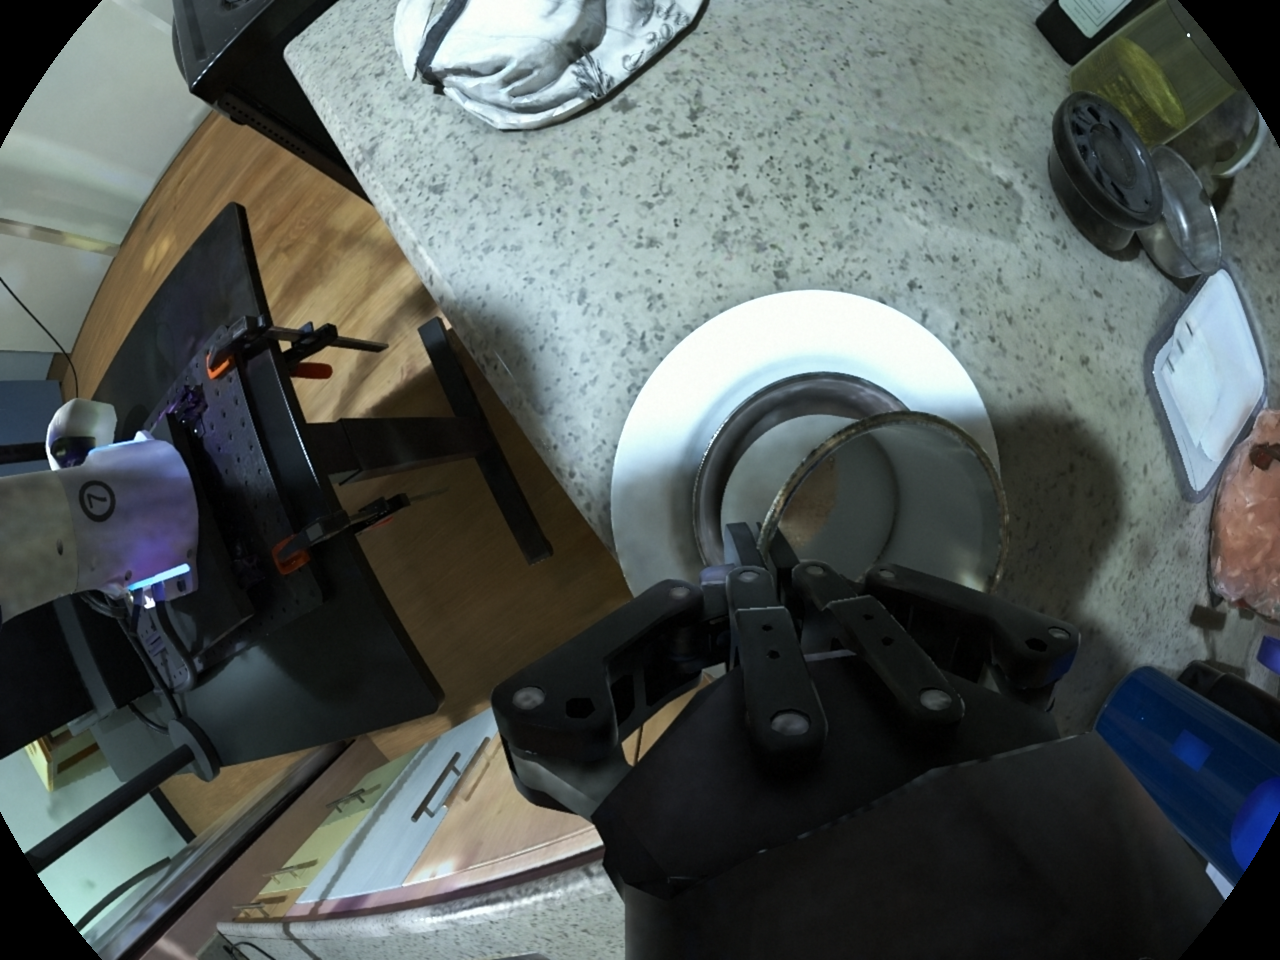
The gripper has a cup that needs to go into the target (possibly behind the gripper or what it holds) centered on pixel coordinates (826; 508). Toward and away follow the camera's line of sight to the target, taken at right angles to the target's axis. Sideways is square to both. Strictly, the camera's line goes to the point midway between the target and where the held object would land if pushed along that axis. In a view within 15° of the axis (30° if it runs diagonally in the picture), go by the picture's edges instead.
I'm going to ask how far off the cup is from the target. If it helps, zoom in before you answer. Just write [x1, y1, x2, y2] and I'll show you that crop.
[490, 240, 990, 740]
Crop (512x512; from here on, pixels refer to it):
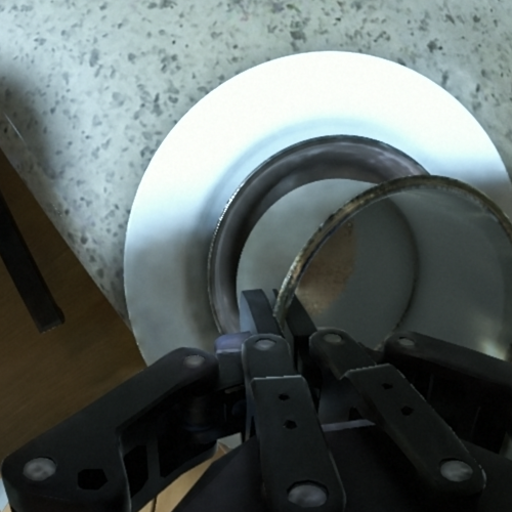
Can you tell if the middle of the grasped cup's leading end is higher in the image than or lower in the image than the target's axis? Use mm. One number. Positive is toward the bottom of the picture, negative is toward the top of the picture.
4.9
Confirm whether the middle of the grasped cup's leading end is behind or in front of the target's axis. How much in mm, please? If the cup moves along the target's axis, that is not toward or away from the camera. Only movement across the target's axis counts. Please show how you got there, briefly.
Leading end at (332,279), target at (345,274)
Gap along the axis ≈ 9.6 mm
Pushed straight in, it lands at (327,276)
Its miss has a component of 14.1 px toward the viewer
Scale that way ≈ 1.96 px/mm
Offset = 14.1 / 1.96 = 7.2 mm
So: in front, 7.2 mm
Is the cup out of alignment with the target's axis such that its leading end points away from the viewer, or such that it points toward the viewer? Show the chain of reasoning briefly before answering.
If it were straight, the cup would be seen about 18° from end-on
It's seen about 25° from end-on
Its rear end leans 25 - 18 = 7° away from the viewer, so its leading end points toward the viewer
So: toward
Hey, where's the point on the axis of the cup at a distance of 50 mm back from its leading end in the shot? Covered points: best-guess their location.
(380,310)
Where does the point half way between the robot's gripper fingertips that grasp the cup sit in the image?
(263,318)
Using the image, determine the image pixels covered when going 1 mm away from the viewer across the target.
1.9
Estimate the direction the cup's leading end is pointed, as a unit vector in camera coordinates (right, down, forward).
[-0.03, -0.16, 0.99]
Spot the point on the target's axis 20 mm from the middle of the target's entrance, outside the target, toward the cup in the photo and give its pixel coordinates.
(357,282)
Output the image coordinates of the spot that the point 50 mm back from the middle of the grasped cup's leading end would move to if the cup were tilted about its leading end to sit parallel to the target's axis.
(367,303)
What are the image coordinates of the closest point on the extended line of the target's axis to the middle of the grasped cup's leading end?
(350,278)
